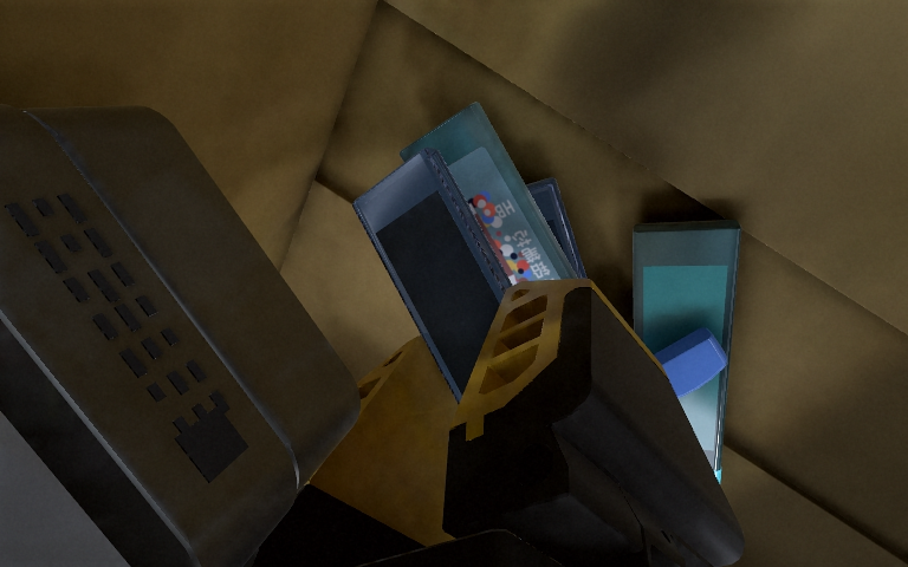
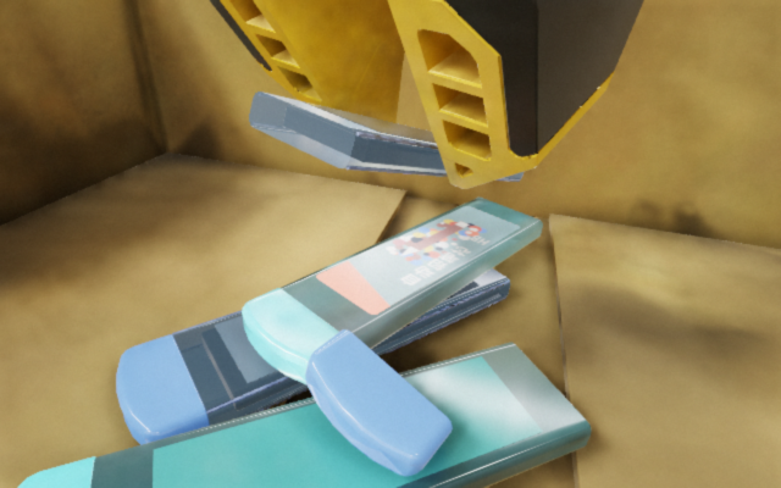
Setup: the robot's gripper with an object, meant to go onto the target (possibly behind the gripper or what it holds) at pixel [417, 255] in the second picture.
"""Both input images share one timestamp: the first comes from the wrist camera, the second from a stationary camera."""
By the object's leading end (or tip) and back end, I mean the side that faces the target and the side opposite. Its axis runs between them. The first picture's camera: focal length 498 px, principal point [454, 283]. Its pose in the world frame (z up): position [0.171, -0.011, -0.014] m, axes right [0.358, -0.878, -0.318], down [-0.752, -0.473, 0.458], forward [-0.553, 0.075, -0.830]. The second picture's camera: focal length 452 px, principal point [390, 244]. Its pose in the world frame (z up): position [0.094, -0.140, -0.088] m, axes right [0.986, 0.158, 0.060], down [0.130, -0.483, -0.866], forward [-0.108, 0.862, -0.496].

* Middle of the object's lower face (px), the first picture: [479, 322]
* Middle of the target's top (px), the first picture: [520, 279]
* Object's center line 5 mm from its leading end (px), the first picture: [472, 326]
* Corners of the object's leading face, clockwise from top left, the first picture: [364, 202], [438, 147], [609, 458], [517, 487]
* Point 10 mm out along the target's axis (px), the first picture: [514, 293]
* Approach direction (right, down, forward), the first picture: [0.32, -0.46, 0.83]
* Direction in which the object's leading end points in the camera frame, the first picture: [0.42, -0.17, 0.89]
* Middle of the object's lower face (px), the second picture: [417, 161]
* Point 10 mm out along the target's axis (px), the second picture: [420, 227]
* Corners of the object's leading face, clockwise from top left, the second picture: [247, 125], [451, 156], [519, 183], [345, 172]
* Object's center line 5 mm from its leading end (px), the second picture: [422, 145]
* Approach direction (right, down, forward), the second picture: [-0.06, 0.87, 0.50]
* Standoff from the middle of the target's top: 29 mm
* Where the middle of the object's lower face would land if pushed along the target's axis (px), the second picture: [409, 245]
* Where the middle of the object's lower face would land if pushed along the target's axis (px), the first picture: [502, 278]

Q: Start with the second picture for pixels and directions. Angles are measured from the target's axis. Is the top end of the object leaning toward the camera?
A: No

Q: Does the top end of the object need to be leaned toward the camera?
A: Yes

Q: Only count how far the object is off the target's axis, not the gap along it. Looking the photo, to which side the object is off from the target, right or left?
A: Left

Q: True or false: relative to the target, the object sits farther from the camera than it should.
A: True

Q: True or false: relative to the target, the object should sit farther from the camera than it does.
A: False

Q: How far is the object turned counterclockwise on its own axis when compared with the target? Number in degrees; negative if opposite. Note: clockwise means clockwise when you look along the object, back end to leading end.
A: 4

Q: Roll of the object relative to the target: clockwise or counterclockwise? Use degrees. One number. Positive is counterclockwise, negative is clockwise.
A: 4

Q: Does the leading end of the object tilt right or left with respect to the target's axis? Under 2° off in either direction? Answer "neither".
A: Left

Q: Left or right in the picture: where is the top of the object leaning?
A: Right
